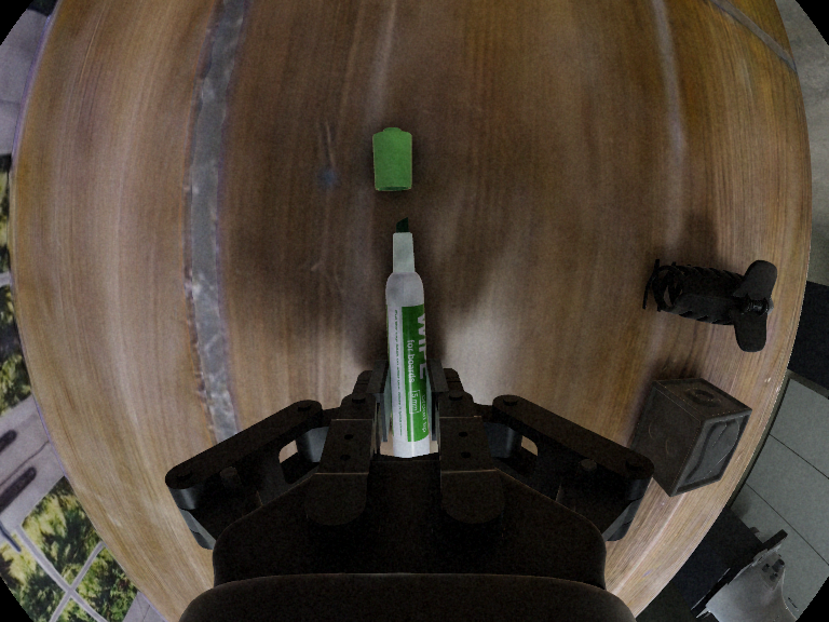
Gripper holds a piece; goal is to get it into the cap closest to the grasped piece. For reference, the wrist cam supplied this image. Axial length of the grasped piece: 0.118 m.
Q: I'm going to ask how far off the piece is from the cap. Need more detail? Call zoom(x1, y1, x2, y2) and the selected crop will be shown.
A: zoom(340, 170, 490, 320)
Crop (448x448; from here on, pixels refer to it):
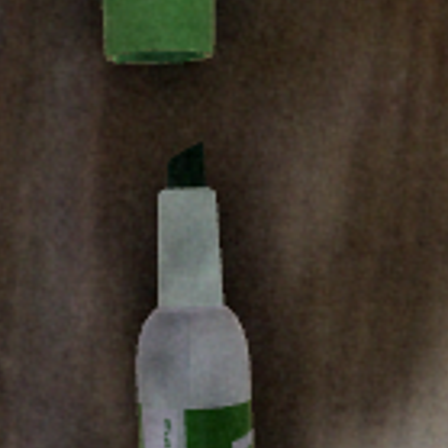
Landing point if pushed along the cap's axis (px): (188, 51)
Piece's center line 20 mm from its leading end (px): (196, 284)
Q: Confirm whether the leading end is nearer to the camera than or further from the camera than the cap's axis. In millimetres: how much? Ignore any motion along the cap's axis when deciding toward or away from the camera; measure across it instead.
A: Unclear from this view: somewhere between 14.0 mm nearer and 2.0 mm further. A closer look or another angle would help.
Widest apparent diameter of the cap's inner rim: 93 px
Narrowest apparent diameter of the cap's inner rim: 12 px
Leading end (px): (191, 142)
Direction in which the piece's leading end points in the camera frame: [-0.03, -0.98, -0.20]
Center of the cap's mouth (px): (159, 56)
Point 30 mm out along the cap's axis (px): (166, 261)
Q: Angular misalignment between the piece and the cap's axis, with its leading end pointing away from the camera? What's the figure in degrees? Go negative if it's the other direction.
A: 2
